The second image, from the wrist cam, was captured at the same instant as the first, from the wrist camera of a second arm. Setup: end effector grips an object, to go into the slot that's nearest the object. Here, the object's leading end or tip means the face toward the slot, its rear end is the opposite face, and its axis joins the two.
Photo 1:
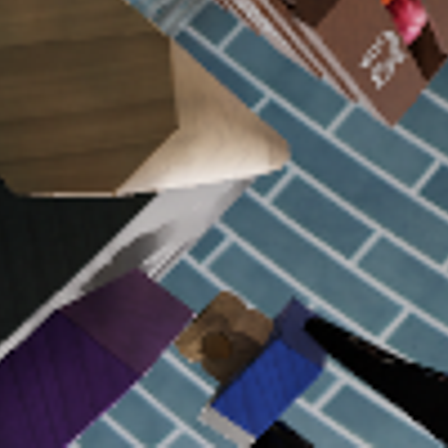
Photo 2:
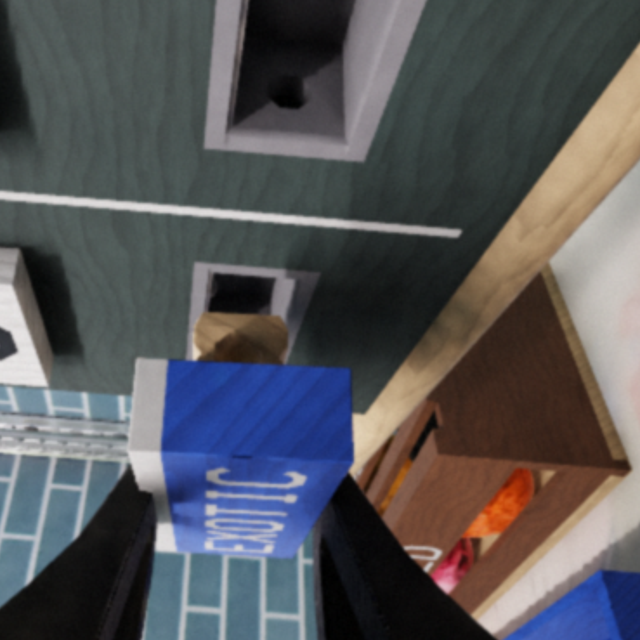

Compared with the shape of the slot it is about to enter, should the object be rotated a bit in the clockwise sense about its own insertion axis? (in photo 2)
Yes
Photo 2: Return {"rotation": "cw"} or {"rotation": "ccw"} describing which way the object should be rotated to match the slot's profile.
{"rotation": "cw"}
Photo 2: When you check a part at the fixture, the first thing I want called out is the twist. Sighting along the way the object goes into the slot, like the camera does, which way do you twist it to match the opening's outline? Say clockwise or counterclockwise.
clockwise
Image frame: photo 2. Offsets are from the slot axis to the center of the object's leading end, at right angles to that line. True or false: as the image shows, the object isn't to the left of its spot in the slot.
False
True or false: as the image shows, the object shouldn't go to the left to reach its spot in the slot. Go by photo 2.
True
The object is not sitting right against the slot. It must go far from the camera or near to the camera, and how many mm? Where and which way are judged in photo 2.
Far from the camera, by 18.0 mm.
